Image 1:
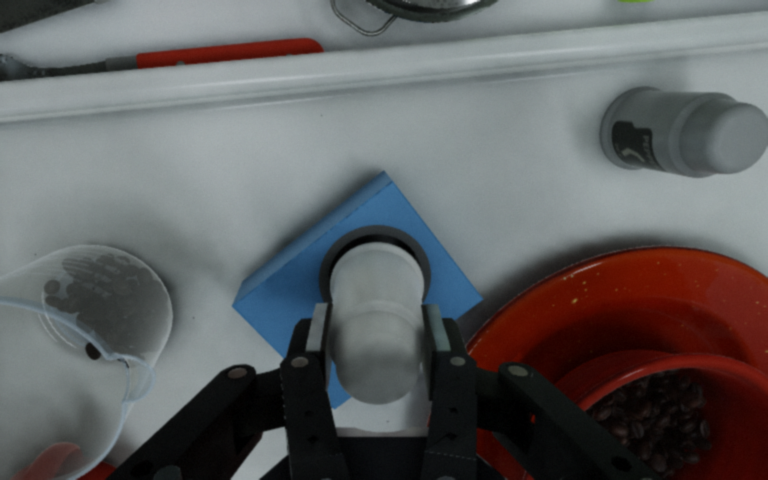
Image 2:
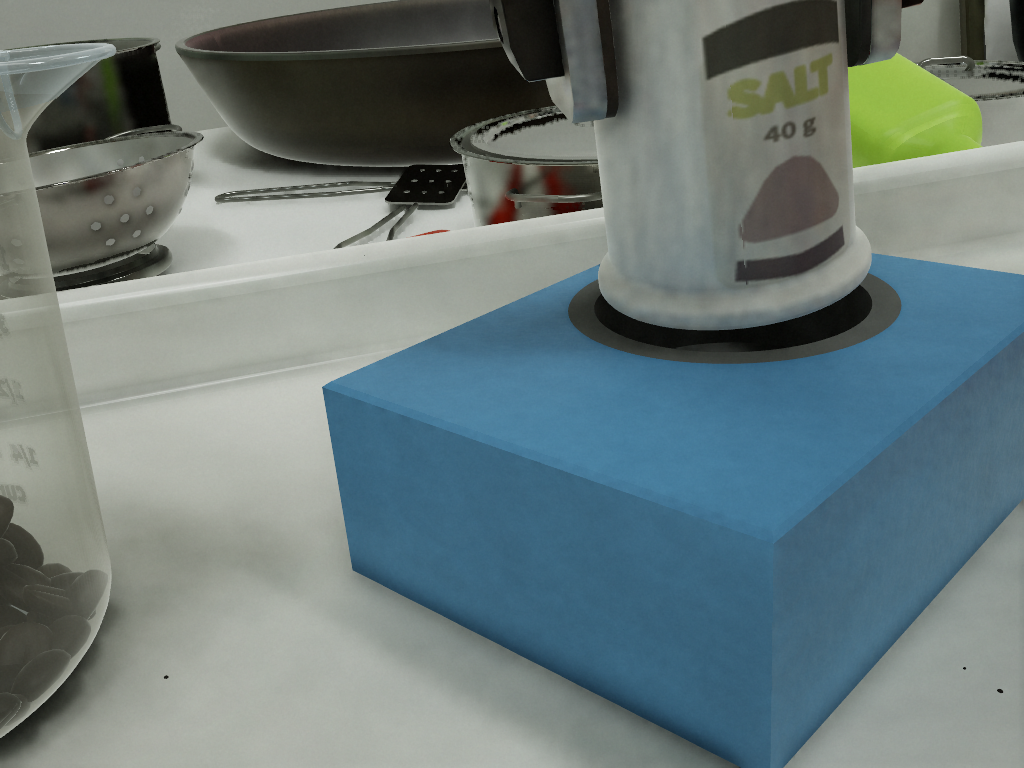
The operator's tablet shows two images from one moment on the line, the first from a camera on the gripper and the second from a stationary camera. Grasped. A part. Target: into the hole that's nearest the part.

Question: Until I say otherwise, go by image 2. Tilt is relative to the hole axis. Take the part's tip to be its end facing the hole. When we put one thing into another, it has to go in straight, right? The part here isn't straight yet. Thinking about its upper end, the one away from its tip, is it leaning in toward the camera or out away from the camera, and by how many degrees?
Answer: In toward the camera, 6 degrees.
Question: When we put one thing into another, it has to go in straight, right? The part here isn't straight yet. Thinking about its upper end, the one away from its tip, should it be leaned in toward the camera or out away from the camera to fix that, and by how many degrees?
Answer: Out away from the camera, 6 degrees.
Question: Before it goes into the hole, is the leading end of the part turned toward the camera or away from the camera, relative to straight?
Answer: away
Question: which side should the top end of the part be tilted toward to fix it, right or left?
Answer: right
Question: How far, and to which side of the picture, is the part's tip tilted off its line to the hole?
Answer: 4° to the right
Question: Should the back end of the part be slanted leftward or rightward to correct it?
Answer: It should be slanted rightward.
